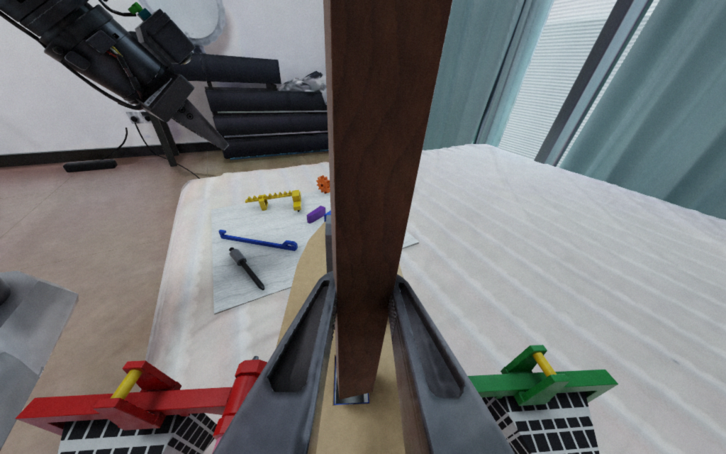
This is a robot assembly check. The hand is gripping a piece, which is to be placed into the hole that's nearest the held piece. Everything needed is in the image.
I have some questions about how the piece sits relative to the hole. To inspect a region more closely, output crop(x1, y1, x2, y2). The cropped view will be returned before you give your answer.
crop(270, 304, 420, 454)
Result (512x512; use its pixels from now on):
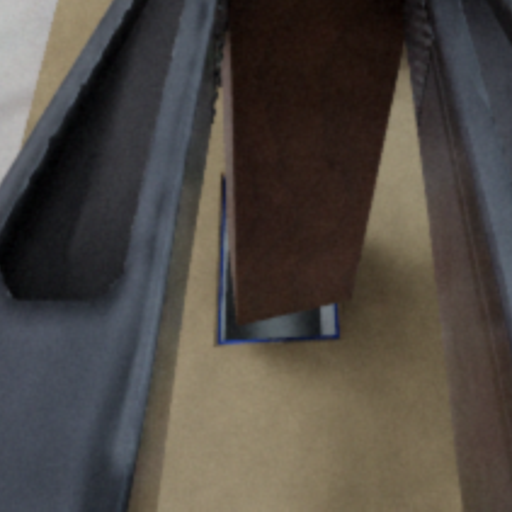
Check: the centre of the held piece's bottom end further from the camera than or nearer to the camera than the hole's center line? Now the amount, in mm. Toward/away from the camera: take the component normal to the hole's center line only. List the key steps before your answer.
Bottom at [285, 250], hole at [277, 249]
Gap along the axis ≈ 8.4 mm
Pushed straight in, it lands at [283, 268]
Its miss has a component of 18.5 px nearer to the camera
Scale that way ≈ 5.49 px/mm
Offset = 18.5 / 5.49 = 3.4 mm
=> Nearer, 3.4 mm
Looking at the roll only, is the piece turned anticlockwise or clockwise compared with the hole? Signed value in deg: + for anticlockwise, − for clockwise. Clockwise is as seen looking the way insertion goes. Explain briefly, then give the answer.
Across its bottom, its midline runs from [231, 262] to [337, 239]
Matched to the hole, that would run from [230, 253] to [339, 248]
So it's rolled about 8° anticlockwise
=> 8
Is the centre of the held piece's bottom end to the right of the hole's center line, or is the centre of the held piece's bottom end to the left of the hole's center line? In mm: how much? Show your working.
Bottom at [285, 250], hole at [277, 249]
Gap along the axis ≈ 8.4 mm
Pushed straight in, it lands at [283, 268]
Its miss has a component of 7.6 px to the right
Scale that way ≈ 4.83 px/mm
Offset = 7.6 / 4.83 = 1.6 mm
=> Right, 1.6 mm
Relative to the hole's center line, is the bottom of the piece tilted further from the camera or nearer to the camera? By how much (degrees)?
0°
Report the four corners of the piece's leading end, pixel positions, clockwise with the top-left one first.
[225, 203], [326, 183], [350, 302], [238, 328]
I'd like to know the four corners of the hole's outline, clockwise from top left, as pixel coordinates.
[222, 172], [329, 169], [341, 338], [215, 345]
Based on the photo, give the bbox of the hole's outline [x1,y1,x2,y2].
[215, 169, 341, 345]
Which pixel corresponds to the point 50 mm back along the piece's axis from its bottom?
[294, 119]
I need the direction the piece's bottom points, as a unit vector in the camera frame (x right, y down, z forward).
[-0.05, 0.82, 0.58]
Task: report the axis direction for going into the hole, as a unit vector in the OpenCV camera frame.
[-0.06, 0.82, 0.57]
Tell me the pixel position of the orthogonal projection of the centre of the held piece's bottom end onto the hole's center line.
[278, 231]
